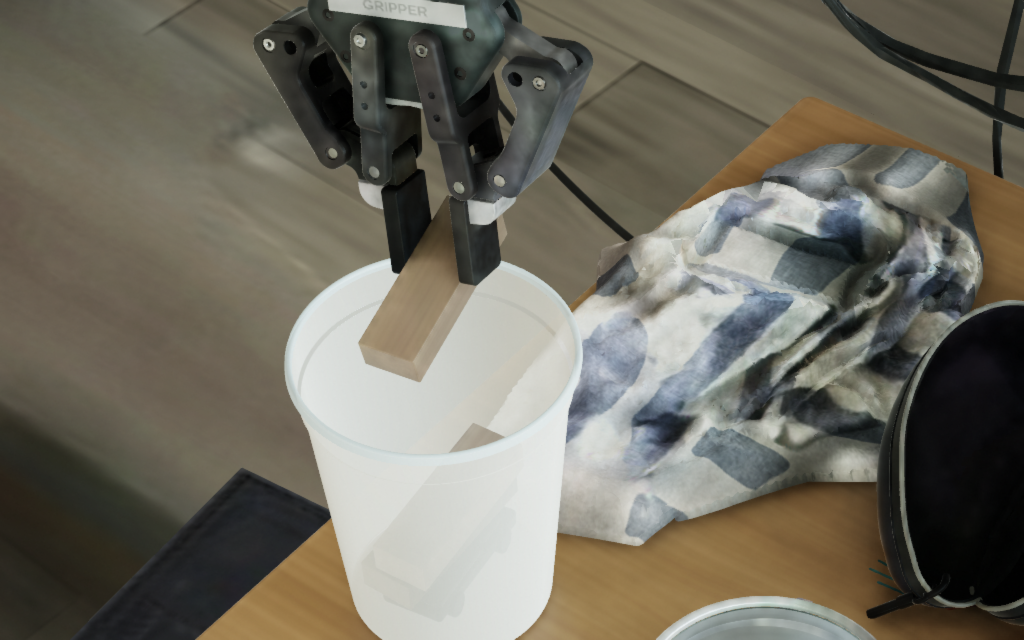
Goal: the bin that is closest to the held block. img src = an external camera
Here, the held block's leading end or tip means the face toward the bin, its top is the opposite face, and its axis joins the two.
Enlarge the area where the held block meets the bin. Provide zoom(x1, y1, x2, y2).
zoom(170, 80, 730, 640)
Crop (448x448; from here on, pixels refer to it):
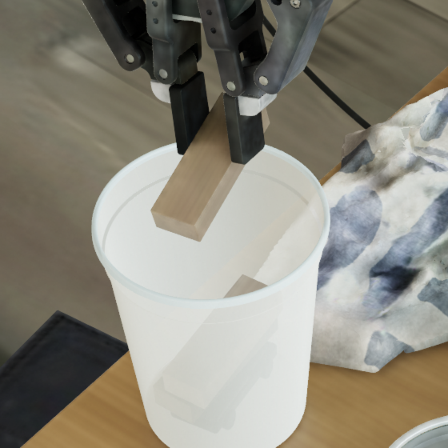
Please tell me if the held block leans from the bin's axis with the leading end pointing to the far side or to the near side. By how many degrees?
12° to the far side
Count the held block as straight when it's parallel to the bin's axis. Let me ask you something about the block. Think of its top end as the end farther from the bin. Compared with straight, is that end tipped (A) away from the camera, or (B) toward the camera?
B
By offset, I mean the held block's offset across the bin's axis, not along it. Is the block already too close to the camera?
No
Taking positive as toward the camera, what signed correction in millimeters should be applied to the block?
+16.5 mm
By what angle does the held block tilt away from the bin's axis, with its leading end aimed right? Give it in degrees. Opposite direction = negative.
+7
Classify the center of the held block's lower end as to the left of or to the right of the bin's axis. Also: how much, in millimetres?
3.2 mm right
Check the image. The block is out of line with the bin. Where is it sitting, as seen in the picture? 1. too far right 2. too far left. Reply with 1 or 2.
1
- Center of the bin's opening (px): (210, 216)
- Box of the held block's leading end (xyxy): [155, 109, 270, 242]
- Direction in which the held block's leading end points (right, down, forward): [0.15, 0.56, 0.82]
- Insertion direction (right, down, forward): [0.04, 0.73, 0.68]
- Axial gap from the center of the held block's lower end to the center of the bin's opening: 12.4 mm
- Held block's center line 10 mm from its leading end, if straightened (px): (212, 159)
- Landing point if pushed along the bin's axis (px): (215, 193)
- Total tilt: 14°
